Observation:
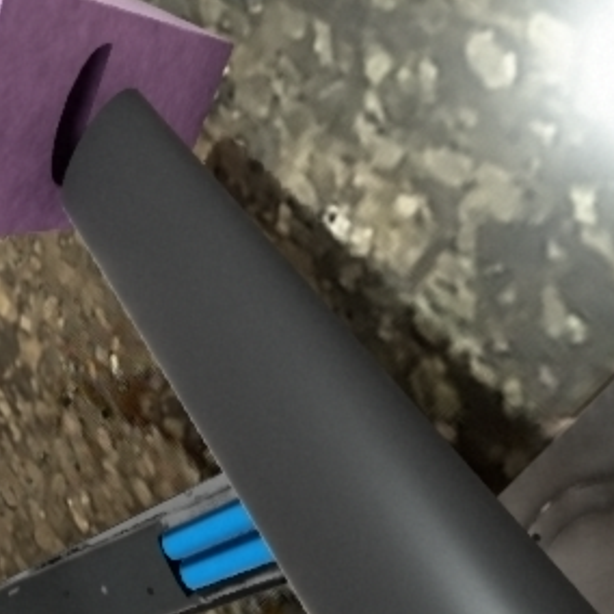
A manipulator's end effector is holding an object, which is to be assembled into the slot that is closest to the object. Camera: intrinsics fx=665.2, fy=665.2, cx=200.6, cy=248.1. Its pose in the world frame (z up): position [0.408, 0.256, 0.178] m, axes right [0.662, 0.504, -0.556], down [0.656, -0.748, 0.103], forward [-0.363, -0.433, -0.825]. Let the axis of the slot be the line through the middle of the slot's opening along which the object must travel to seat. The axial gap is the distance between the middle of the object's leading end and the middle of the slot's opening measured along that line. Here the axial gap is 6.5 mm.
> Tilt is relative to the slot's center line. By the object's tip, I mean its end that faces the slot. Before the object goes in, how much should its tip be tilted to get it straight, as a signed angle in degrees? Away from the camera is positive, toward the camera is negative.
-13°
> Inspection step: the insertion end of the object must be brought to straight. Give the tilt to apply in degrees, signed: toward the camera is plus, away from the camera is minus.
13°
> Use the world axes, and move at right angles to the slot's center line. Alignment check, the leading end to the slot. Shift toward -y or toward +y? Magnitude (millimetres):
+y, 5.9 mm
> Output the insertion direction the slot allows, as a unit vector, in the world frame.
[-0.98, -0.20, 0.00]
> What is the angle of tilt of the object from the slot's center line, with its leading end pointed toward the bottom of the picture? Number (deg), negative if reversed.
-15
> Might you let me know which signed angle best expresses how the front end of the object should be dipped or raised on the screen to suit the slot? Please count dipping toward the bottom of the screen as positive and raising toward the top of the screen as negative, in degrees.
+15°
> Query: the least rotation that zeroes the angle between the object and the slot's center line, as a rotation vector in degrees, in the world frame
[-3, 17, 10]
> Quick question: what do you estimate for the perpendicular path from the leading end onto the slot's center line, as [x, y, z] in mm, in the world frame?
[-1.2, 5.9, 1.5]
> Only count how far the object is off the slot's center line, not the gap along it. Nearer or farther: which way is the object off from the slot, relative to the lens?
Farther
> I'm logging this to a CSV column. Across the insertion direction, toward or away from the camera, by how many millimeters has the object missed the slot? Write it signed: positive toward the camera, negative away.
-3.4
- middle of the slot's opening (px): (74,118)
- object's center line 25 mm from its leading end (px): (131,213)
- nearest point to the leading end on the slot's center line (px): (92,129)
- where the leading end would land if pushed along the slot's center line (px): (71,140)
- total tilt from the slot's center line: 20°
